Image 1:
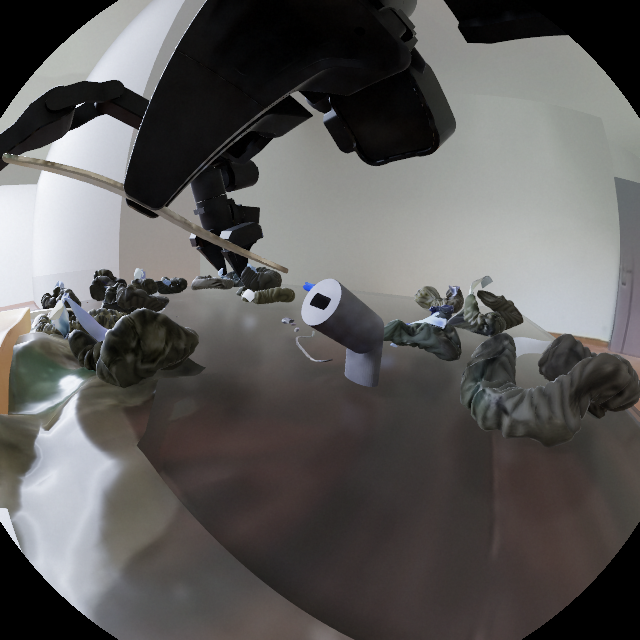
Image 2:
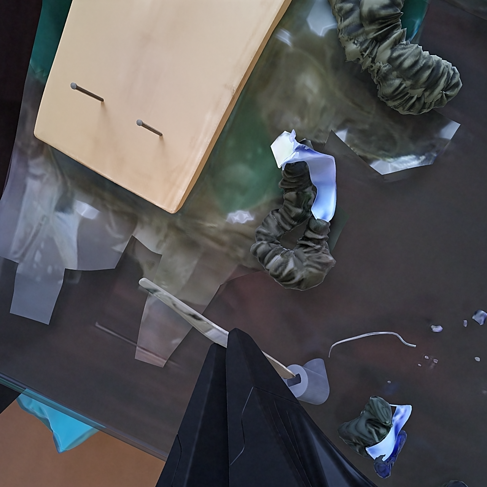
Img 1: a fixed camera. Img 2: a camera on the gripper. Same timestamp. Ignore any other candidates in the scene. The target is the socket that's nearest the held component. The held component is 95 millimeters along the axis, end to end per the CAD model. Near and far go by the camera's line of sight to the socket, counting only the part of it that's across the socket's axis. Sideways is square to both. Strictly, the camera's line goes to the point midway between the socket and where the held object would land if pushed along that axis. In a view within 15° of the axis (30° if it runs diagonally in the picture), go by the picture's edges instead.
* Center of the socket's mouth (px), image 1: (320, 301)
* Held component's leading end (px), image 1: (288, 271)
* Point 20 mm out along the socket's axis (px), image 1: (272, 268)
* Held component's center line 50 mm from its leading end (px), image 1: (131, 201)
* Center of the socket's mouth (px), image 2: (293, 380)
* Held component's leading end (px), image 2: (291, 377)
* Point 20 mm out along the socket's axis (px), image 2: (274, 373)
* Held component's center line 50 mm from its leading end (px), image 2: (227, 336)
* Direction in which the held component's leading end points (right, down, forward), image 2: [0.62, 0.58, 0.53]
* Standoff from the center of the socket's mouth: 12.5 mm
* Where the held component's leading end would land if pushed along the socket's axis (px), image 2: (303, 381)
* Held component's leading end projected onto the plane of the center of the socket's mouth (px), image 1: (315, 291)

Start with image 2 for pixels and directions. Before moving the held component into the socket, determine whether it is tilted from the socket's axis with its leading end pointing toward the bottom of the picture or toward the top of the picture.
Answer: Down

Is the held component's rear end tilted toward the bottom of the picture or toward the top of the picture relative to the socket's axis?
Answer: Up

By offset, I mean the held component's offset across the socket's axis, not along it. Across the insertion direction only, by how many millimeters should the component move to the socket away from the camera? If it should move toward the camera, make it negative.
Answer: +5.8 mm

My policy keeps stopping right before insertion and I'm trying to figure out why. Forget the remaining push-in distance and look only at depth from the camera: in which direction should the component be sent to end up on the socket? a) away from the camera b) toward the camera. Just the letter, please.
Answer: a

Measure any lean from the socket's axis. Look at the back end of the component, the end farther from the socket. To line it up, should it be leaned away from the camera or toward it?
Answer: Toward it

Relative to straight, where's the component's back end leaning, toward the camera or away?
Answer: It's leaning away from the camera.

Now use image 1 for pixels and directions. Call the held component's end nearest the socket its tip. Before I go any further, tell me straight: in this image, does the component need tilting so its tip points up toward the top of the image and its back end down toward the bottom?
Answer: No

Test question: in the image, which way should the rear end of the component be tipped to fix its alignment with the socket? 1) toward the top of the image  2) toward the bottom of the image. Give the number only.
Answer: 1
